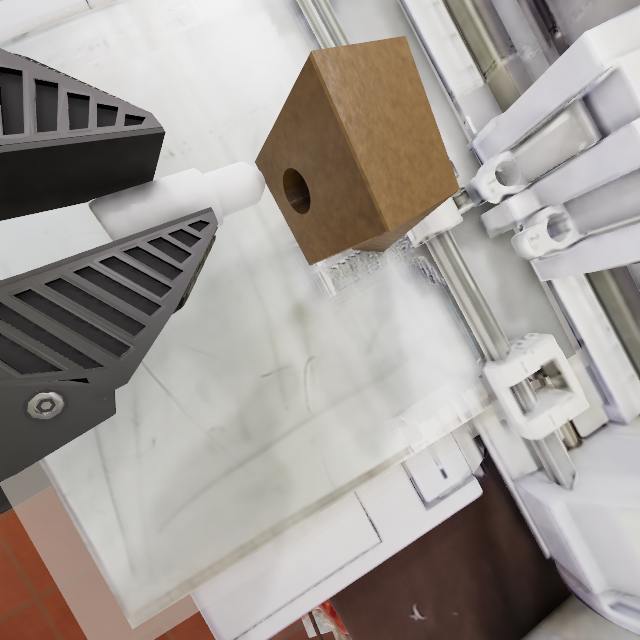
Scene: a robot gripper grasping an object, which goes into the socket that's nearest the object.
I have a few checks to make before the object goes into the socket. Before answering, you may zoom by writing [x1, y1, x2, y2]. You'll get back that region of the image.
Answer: [140, 30, 370, 260]
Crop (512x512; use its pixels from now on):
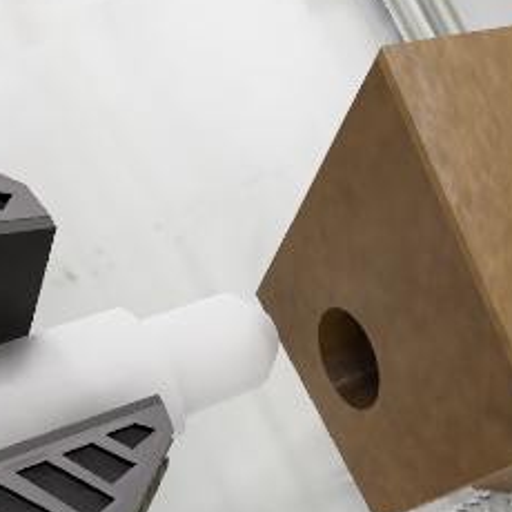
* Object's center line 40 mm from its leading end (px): x=24, y=423
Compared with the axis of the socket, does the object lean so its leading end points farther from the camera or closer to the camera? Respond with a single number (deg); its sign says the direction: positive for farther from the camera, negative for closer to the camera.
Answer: 1
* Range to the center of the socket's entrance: 11.2 cm
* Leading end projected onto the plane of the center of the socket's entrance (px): x=309, y=316
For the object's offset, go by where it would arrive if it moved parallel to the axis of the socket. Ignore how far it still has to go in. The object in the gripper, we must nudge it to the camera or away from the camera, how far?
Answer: To the camera, 6.7 mm.
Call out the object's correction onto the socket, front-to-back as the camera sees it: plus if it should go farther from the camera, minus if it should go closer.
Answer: -6.7 mm
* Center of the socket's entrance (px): x=347, y=361
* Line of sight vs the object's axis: 62 deg
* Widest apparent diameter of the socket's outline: 108 px
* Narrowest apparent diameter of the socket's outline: 52 px
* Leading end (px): x=268, y=331
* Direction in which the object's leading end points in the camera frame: [0.73, -0.53, 0.43]
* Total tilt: 1 deg
